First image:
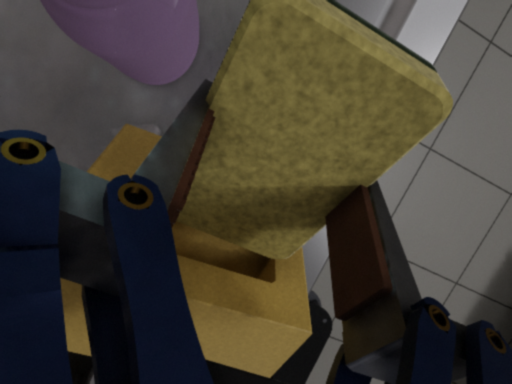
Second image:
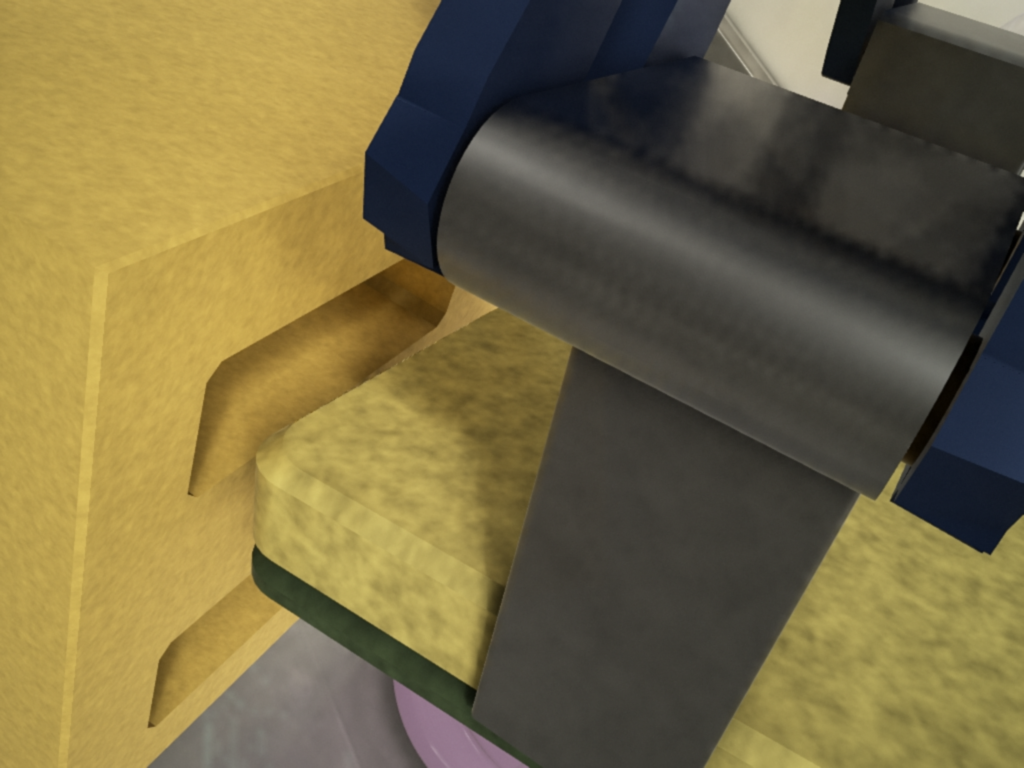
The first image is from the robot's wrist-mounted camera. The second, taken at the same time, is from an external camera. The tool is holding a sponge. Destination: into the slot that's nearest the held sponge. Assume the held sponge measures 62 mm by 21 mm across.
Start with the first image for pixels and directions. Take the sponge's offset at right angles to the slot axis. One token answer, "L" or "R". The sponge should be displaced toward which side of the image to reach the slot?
L
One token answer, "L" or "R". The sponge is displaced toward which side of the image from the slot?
R
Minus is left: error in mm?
1.1 mm
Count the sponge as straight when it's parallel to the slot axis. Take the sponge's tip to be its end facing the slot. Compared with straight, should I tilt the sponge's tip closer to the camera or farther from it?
Closer to the camera.
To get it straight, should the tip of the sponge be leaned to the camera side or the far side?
Lean it 9° to the camera side.
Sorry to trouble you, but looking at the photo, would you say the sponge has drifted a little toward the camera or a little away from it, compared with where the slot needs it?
away
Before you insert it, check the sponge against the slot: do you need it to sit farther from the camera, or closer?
Closer
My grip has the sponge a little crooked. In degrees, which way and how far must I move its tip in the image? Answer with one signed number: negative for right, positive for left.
-7°
